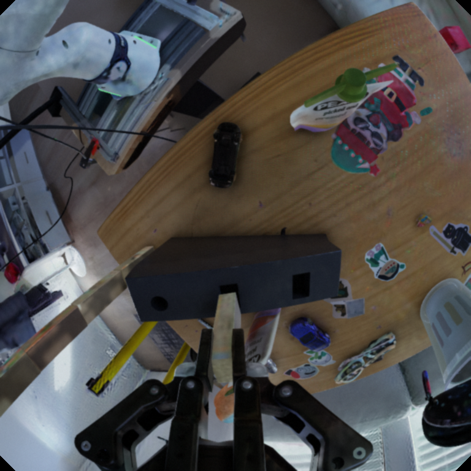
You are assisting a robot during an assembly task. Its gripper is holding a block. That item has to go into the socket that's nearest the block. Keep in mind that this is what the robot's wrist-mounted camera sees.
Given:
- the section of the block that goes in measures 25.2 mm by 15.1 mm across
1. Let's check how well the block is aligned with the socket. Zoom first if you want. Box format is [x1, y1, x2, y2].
[150, 240, 310, 400]
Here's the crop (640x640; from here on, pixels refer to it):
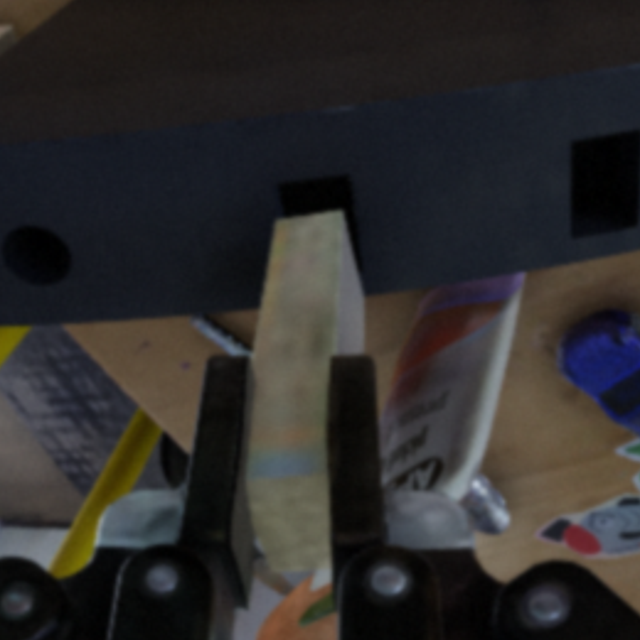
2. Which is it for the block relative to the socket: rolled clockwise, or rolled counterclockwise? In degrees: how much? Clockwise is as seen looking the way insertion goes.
5 degrees counterclockwise
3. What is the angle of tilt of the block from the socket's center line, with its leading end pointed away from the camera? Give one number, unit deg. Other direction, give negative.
0
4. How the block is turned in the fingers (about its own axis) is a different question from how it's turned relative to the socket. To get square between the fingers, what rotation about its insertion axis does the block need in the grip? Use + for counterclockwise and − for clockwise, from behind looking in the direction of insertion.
-10°
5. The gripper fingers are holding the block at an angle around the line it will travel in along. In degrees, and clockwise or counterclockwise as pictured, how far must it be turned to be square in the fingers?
10 degrees, clockwise
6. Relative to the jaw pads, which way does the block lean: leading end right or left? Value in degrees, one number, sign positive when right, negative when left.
2
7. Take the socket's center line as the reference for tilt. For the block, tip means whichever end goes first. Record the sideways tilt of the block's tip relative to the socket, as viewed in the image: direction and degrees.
Right, 5°
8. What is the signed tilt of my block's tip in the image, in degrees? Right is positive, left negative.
5°
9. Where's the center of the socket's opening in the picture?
(318,229)
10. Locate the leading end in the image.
(320,260)
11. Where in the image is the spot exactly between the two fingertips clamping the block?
(293,394)
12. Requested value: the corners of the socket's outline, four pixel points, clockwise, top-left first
(272,183), (350,174), (362,272), (289,281)
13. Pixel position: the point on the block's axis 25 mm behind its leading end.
(314,330)
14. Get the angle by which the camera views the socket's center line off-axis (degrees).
33
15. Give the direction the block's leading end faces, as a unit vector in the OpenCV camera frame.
[0.03, -0.29, 0.96]
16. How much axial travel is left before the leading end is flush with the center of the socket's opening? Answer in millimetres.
13 mm
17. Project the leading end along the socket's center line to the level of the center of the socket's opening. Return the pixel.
(318,230)
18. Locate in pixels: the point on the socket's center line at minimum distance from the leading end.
(320,260)
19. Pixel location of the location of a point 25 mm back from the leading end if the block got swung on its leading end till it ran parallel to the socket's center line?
(325,330)
